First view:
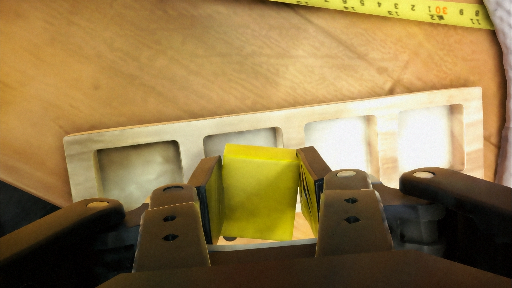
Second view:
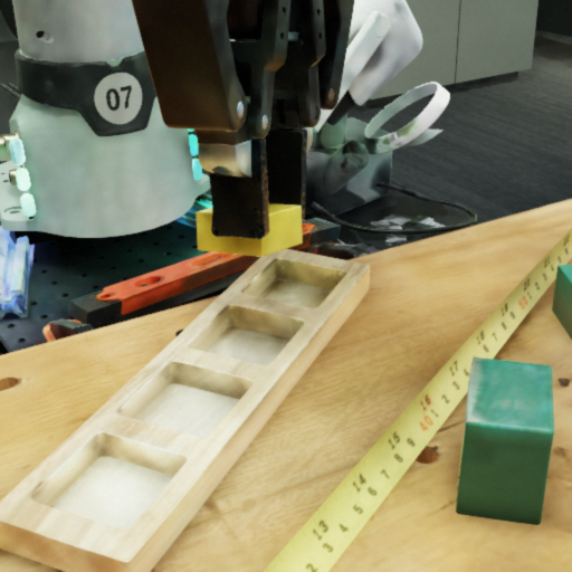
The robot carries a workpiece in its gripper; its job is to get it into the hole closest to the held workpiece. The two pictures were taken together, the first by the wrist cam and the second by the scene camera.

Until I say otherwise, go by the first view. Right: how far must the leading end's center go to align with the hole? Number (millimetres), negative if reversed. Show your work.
Leading end at (258, 184), hole at (246, 169)
Gap along the axis ≈ 39.5 mm
Pushed straight in, it lands at (242, 165)
Its miss has a component of 4.5 px left
Scale that way ≈ 2.01 px/mm
Offset = 4.5 / 2.01 = 2.2 mm
Answer: 2.2
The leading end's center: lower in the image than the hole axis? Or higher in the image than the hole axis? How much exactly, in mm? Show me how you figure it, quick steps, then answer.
Leading end at (258, 184), hole at (246, 169)
Gap along the axis ≈ 39.5 mm
Pushed straight in, it lands at (242, 165)
Its miss has a component of 4.0 px up in the image
Scale that way ≈ 2.0 px/mm
Offset = 4.0 / 2.0 = 2.0 mm
Answer: higher, 2.0 mm
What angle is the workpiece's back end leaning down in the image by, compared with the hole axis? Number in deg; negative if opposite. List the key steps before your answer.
Leading end at (258, 184)
10 mm back along its center line: (258, 194)
If it were straight, that would be at (263, 191)
The difference has a component of 3.6 px down in the image
At about 2.59 px/mm, that's 3.6 / 2.59 = 1.4 mm
Its back end leans asin(1.4 / 10) = 8° that way, so its leading end points up in the image
Answer: 8
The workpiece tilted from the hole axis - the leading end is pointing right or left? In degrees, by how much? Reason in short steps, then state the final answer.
Leading end at (258, 184)
10 mm back along its center line: (258, 194)
If it were straight, that would be at (263, 191)
The difference has a component of 5.0 px left
At about 2.61 px/mm, that's 5.0 / 2.61 = 1.9 mm
Its back end leans asin(1.9 / 10) = 11° that way, so its leading end points right
Answer: right, 11°
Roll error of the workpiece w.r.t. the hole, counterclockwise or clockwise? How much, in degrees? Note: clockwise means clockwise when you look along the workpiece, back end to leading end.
clockwise, 11°
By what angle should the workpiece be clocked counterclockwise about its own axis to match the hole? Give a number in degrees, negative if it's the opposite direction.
11
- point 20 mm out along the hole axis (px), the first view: (254, 178)
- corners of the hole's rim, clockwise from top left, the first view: (201, 136), (281, 125), (288, 200), (211, 212)
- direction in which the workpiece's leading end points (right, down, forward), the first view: [0.00, -0.28, 0.96]
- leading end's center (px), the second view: (250, 247)
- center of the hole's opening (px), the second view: (247, 333)
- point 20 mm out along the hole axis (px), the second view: (245, 291)
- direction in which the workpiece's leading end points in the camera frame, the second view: [0.04, 0.97, 0.24]
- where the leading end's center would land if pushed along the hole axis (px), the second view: (254, 332)
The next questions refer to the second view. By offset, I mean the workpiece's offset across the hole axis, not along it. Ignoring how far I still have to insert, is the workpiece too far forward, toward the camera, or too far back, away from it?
It's too far back.
